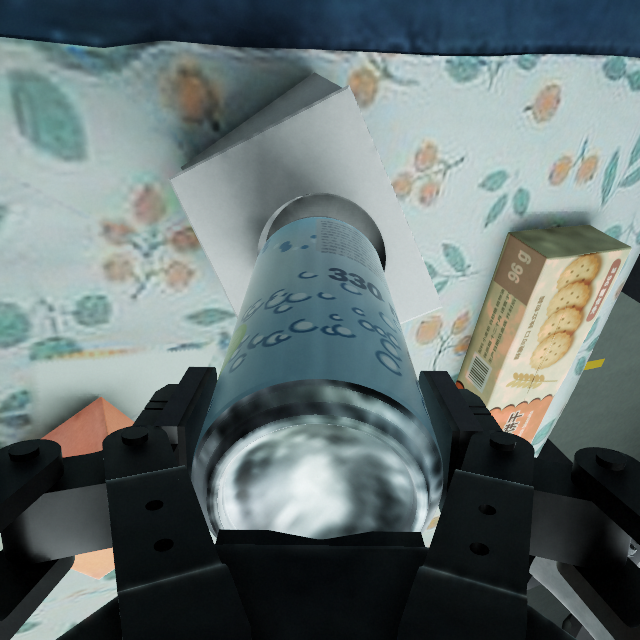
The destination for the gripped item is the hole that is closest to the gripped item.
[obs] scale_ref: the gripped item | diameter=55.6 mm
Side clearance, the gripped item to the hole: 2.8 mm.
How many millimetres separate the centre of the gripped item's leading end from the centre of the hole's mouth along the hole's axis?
Can't tell exactly from nearly end-on: roughly 0 to 18 mm. A look from the side would help.
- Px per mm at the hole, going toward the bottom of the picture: 2.1
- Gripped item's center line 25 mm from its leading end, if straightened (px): [310, 281]
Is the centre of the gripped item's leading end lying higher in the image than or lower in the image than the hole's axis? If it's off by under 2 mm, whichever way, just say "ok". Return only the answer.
Lower
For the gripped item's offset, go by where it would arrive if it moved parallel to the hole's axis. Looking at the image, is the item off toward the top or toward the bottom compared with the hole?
It's off toward the bottom of the image.
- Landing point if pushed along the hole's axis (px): [321, 267]
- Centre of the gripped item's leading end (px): [318, 271]
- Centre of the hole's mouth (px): [320, 259]
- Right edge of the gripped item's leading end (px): [375, 270]
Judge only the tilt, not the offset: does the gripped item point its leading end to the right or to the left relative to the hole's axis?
Left
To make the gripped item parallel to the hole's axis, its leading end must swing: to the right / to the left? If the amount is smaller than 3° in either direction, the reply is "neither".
Right
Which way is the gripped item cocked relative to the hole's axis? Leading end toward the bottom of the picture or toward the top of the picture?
Up
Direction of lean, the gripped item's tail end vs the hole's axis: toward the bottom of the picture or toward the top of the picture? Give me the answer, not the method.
Down
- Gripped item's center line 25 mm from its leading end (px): [318, 292]
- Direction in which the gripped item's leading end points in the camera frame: [0.00, -0.42, 0.91]
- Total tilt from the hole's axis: 13°
